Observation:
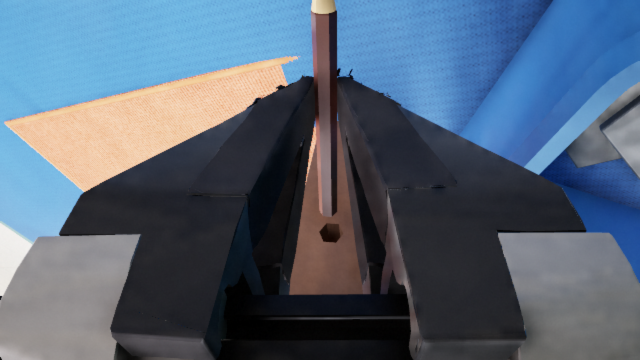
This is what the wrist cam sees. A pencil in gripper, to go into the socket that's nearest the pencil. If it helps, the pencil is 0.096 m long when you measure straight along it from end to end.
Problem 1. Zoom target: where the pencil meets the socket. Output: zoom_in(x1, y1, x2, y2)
zoom_in(260, 150, 390, 280)
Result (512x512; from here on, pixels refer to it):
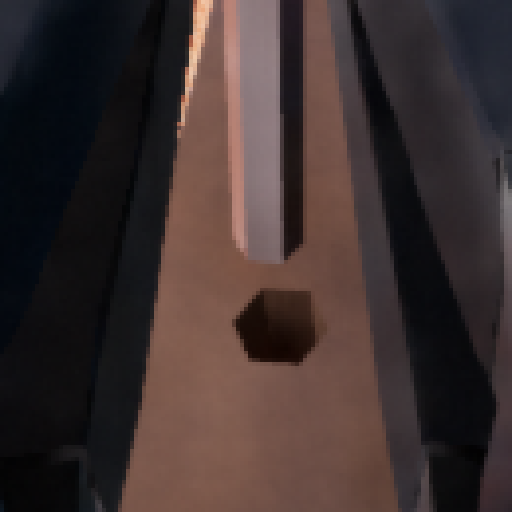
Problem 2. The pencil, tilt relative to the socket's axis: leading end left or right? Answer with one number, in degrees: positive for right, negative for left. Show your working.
Leading end at (268, 242)
20 mm back along its center line: (266, 89)
If it were straight, that would be at (248, 107)
The difference has a component of 21.2 px right
At about 11.16 px/mm, that's 21.2 / 11.16 = 1.9 mm
Its tail end leans asin(1.9 / 20) = 5° that way, so its leading end points left
So: -5
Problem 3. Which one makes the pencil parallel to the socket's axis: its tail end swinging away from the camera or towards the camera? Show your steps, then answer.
Leading end at (268, 242)
20 mm back along its center line: (266, 89)
If it were straight, that would be at (248, 107)
The difference has a component of 16.8 px away from the camera
At about 8.25 px/mm, that's 16.8 / 8.25 = 2.0 mm
Its tail end leans asin(2.0 / 20) = 6° that way, so its leading end points towards the camera
So: towards
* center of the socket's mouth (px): (280, 326)
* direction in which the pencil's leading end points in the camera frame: [0.02, 0.74, 0.67]
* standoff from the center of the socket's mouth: 14.6 mm
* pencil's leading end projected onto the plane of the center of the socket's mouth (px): (281, 324)
